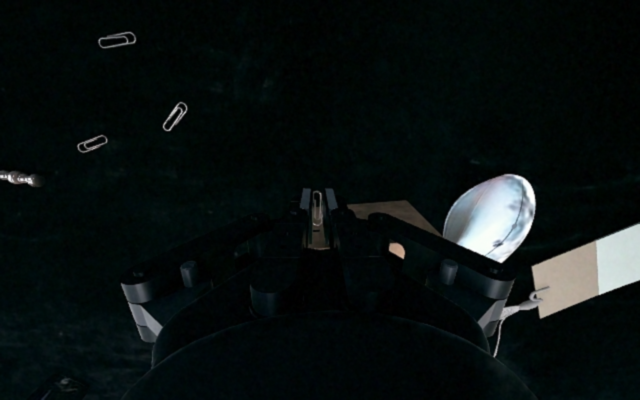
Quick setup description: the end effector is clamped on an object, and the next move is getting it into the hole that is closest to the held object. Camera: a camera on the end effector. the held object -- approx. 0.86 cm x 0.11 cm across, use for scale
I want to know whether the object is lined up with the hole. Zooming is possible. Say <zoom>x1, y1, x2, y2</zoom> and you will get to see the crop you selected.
<zoom>260, 160, 360, 260</zoom>
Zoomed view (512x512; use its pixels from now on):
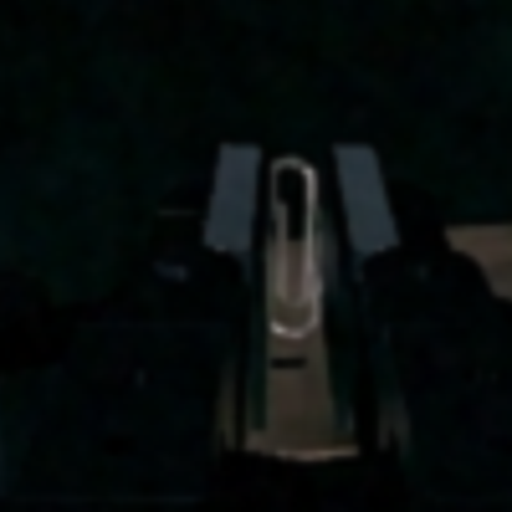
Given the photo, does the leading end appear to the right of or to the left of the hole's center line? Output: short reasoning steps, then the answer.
Leading end at (289, 335), hole at (267, 364)
Gap along the axis ≈ 4.8 mm
Pushed straight in, it lands at (292, 365)
Its miss has a component of 24.5 px to the right
Scale that way ≈ 6.86 px/mm
Offset = 24.5 / 6.86 = 3.6 mm
=> Right
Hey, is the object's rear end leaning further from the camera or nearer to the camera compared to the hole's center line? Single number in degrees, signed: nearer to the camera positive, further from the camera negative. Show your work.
If it were straight, the object would be seen about 64° from end-on
It's seen about 53° from end-on
Its rear end leans 64 - 53 = 11° nearer to the camera, so its leading end points further from the camera
=> 11
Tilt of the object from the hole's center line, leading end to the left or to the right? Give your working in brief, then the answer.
Leading end at (289, 335)
20 mm back along its center line: (294, 217)
If it were straight, that would be at (277, 205)
The difference has a component of 15.6 px to the right
At about 7.3 px/mm, that's 15.6 / 7.3 = 2.1 mm
Its rear end leans asin(2.1 / 20) = 6° that way, so its leading end points to the left
=> Left
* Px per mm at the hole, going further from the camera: 3.2
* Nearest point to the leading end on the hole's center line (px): (264, 334)
